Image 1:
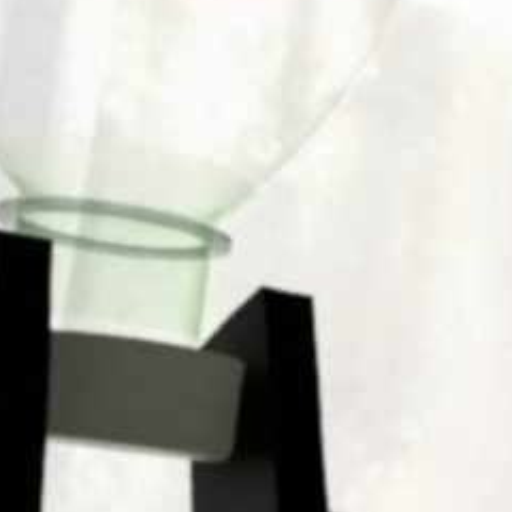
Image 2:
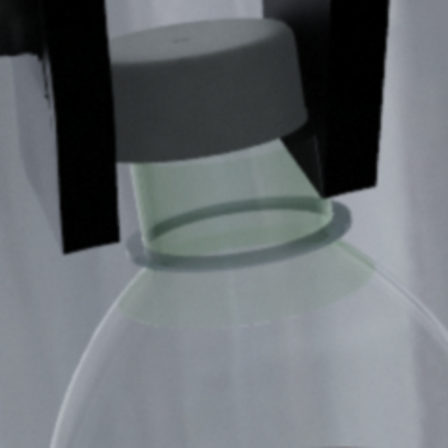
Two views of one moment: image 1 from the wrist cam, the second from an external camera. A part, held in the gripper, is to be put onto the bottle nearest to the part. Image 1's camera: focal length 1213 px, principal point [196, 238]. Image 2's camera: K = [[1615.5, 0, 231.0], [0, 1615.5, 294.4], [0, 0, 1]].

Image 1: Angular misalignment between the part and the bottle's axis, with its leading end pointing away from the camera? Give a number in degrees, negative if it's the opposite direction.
1
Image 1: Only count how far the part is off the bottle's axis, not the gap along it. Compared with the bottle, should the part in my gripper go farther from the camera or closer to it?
It should go closer to the camera.
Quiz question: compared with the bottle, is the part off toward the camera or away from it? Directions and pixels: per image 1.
Away from it
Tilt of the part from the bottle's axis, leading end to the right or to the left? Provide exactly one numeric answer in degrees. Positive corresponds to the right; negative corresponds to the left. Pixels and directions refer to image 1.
-1
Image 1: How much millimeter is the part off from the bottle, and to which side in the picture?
3.6 mm to the right
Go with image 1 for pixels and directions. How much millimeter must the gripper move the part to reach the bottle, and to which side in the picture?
3.6 mm to the left
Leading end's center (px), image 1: [126, 350]
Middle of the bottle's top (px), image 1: [112, 238]
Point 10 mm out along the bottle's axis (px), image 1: [99, 321]
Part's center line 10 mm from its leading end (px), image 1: [115, 436]
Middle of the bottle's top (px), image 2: [237, 225]
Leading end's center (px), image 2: [195, 131]
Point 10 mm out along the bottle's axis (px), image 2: [225, 147]
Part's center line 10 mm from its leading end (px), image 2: [182, 49]
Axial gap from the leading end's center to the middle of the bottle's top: 12.9 mm
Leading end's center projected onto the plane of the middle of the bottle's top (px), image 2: [210, 232]
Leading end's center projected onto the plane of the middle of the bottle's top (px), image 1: [143, 243]
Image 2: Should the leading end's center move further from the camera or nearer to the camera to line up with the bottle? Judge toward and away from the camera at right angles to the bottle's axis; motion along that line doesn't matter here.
Further
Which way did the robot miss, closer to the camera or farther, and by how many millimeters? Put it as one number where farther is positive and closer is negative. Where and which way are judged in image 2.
-1.4 mm
